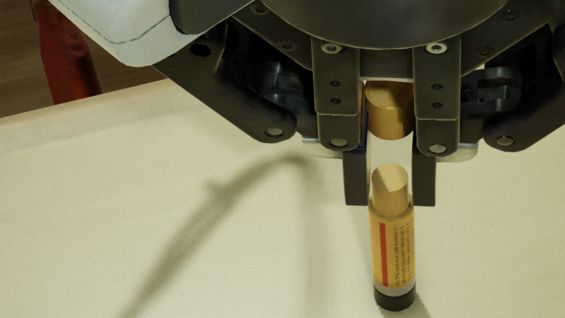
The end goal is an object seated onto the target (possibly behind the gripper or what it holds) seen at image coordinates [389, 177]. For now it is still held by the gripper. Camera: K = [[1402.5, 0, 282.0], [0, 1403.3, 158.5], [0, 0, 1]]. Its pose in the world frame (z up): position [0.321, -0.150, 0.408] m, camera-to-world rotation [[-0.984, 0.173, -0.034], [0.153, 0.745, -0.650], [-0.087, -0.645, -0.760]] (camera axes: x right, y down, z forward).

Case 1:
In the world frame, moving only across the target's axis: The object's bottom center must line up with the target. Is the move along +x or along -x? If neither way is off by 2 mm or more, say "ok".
ok
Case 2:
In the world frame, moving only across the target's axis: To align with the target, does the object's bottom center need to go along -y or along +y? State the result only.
-y
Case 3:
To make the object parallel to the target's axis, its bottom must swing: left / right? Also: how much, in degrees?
Right, 1 degree
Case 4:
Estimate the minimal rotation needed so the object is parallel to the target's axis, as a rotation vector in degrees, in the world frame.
[4, 0, 0]
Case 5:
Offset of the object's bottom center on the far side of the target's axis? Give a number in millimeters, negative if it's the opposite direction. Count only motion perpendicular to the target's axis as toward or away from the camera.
-1.8
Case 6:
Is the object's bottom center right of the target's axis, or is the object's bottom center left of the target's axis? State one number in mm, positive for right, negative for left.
1.2
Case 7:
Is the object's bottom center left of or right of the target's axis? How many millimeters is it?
Right, 1.2 mm
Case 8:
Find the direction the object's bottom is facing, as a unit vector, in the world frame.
[0.01, -0.07, -1.00]
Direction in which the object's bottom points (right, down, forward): [0.07, 0.60, 0.80]
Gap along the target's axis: 28.7 mm
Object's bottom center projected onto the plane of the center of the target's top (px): [393, 181]
